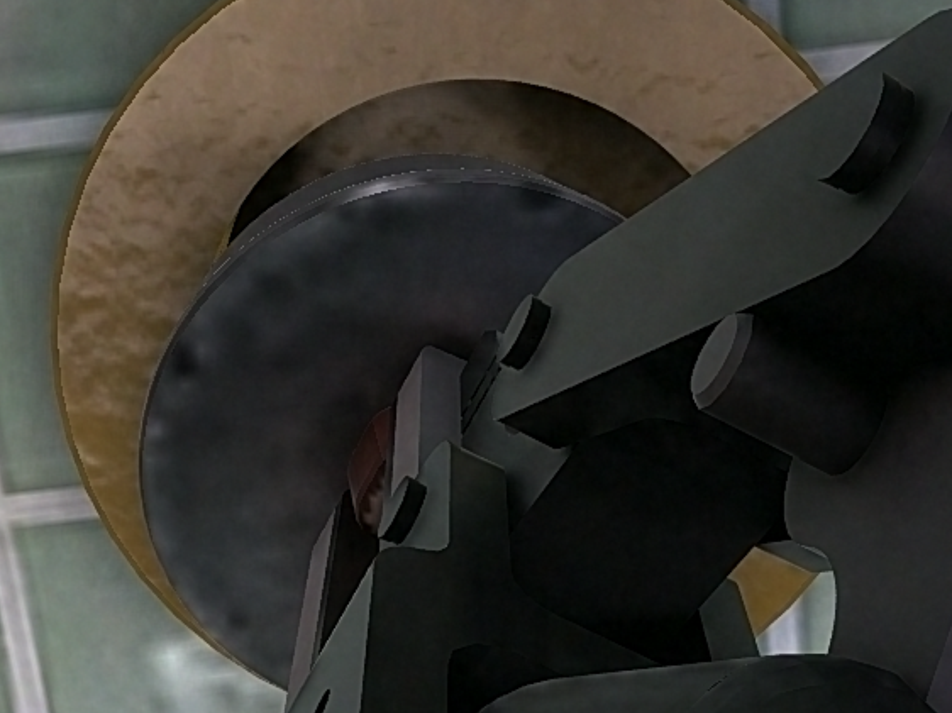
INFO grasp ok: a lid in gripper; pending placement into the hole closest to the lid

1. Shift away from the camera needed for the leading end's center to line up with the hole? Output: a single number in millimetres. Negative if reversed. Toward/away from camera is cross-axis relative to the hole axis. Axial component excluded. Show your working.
Leading end at (424, 394), hole at (475, 355)
Gap along the axis ≈ 6.6 mm
Pushed straight in, it lands at (425, 376)
Its miss has a component of 22.1 px away from the camera
Scale that way ≈ 8.52 px/mm
Offset = 22.1 / 8.52 = 2.6 mm
Final answer: -2.6
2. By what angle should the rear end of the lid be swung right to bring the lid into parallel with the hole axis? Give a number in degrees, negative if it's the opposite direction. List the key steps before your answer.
Leading end at (424, 394)
10 mm back along its center line: (437, 436)
If it were straight, that would be at (422, 425)
The difference has a component of 15.3 px right
At about 9.69 px/mm, that's 15.3 / 9.69 = 1.6 mm
Its rear end leans asin(1.6 / 10) = 9° that way, so its leading end points left
Final answer: -9
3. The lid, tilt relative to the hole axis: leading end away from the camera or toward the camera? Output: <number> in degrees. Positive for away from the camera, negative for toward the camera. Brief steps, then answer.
Leading end at (424, 394)
10 mm back along its center line: (437, 436)
If it were straight, that would be at (422, 425)
The difference has a component of 10.7 px away from the camera
At about 9.13 px/mm, that's 10.7 / 9.13 = 1.2 mm
Its rear end leans asin(1.2 / 10) = 7° that way, so its leading end points toward the camera
Final answer: -7
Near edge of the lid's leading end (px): (435, 151)
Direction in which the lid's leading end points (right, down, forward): [-0.13, -0.40, 0.91]
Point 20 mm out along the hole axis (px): (476, 414)
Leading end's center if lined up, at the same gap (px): (475, 373)
